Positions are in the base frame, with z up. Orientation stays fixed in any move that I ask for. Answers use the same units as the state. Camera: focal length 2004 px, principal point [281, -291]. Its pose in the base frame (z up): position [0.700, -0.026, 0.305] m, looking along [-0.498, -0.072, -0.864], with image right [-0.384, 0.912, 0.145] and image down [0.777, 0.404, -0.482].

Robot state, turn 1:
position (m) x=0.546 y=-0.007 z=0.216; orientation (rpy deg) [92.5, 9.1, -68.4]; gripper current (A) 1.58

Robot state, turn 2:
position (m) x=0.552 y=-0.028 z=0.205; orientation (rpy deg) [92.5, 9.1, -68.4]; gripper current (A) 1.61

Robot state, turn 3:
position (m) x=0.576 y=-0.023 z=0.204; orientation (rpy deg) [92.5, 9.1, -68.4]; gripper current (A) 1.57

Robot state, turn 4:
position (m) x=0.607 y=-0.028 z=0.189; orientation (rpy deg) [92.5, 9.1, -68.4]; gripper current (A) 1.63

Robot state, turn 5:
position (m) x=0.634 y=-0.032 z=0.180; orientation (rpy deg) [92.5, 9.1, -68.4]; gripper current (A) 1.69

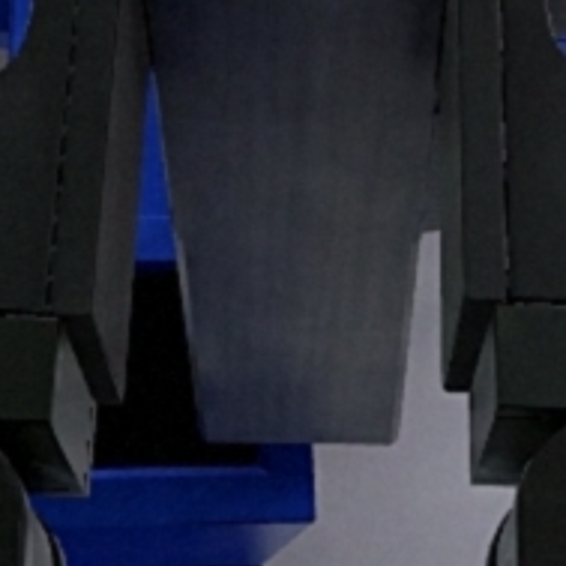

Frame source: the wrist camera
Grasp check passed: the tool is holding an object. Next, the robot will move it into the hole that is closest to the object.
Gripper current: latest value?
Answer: 1.69 A
